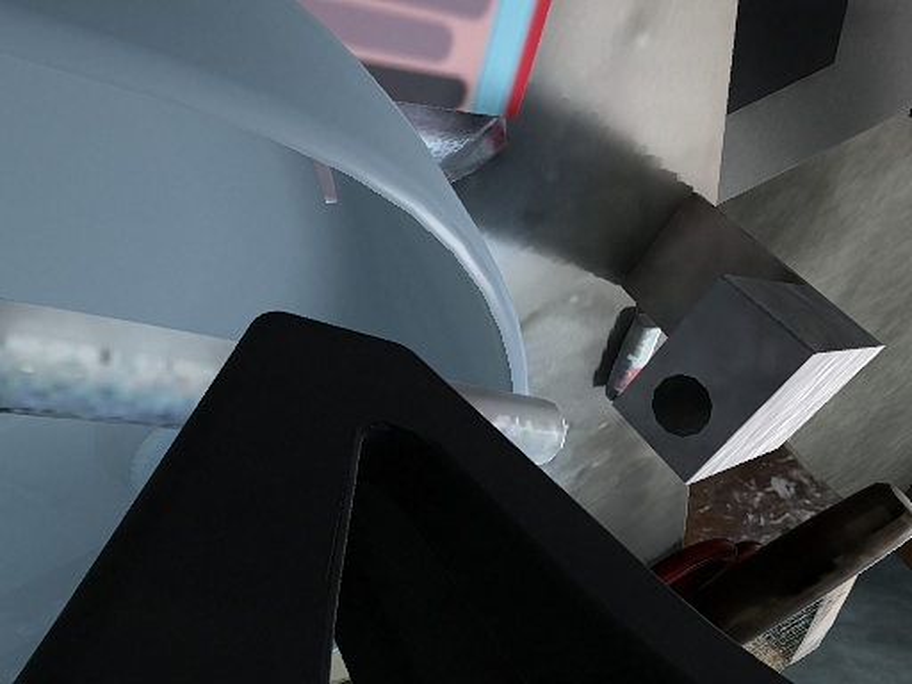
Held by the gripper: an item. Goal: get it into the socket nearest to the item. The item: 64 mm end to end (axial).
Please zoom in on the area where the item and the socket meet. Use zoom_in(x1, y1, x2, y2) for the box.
zoom_in(480, 280, 780, 580)
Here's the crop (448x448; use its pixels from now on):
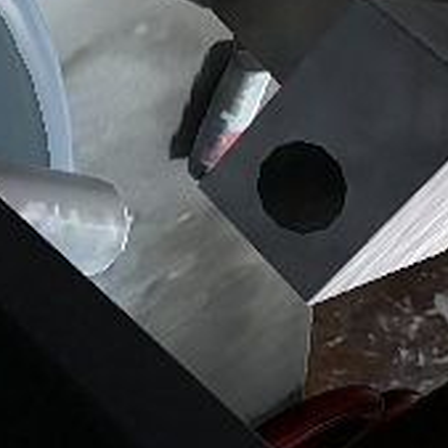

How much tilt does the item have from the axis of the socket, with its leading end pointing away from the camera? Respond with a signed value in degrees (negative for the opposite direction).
-7

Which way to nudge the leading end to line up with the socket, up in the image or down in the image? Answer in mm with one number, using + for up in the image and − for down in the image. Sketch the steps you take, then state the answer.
Leading end at (102, 227), socket at (300, 187)
Gap along the axis ≈ 34.4 mm
Pushed straight in, it lands at (299, 187)
Its miss has a component of 0.1 px down in the image
Scale that way ≈ 10.02 px/mm
Offset = 0.1 / 10.02 = 0.0 mm
Answer: 0.0

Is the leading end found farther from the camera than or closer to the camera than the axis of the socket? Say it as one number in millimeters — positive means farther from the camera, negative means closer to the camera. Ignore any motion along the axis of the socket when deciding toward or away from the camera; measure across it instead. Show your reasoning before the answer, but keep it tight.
Leading end at (102, 227), socket at (300, 187)
Gap along the axis ≈ 34.4 mm
Pushed straight in, it lands at (299, 187)
Its miss has a component of 0.5 px farther from the camera
Scale that way ≈ 9.35 px/mm
Offset = 0.5 / 9.35 = 0.1 mm
Answer: 0.1

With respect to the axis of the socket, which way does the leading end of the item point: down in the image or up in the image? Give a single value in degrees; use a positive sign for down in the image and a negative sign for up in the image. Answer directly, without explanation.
13

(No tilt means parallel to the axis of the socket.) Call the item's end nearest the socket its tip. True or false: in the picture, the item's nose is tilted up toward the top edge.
False
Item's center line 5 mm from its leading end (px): (54, 220)
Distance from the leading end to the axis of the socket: 0.1 mm
